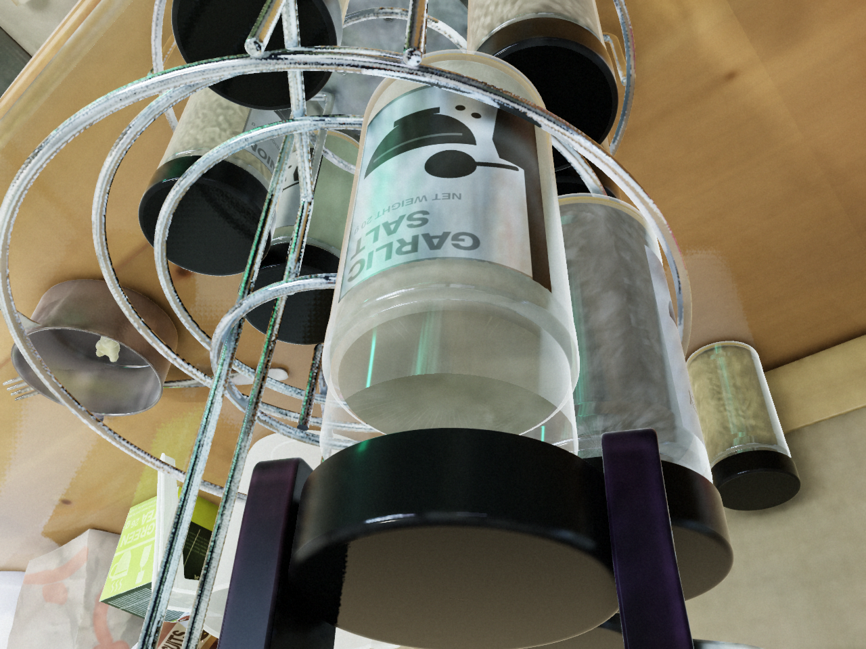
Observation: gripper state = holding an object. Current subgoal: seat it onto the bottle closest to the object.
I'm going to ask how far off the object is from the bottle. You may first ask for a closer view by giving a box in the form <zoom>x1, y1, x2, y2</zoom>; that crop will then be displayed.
<zoom>140, 179, 610, 649</zoom>
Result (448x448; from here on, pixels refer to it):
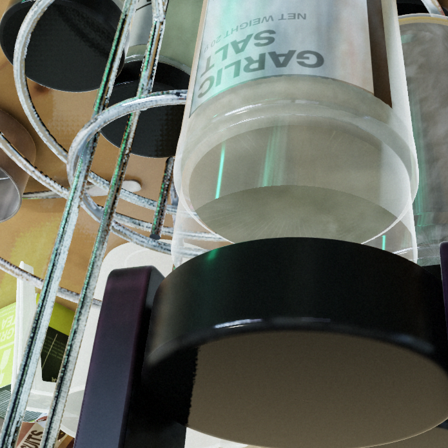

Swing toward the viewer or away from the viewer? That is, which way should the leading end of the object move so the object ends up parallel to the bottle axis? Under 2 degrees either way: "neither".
neither

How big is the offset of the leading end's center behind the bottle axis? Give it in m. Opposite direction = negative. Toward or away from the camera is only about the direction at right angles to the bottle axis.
-0.0021

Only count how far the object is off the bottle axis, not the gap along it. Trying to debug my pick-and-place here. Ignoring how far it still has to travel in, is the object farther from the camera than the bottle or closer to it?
Closer

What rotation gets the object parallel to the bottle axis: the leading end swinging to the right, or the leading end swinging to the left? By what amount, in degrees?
0 degrees
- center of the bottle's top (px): (294, 198)
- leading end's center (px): (302, 318)
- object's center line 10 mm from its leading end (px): (301, 383)
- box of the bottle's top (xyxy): [188, 126, 402, 256]
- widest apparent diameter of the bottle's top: 214 px
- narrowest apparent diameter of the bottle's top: 129 px
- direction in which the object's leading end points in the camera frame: [0.04, -0.75, 0.66]
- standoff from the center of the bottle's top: 0.0240 m
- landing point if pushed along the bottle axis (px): (305, 192)
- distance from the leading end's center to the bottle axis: 0.0028 m
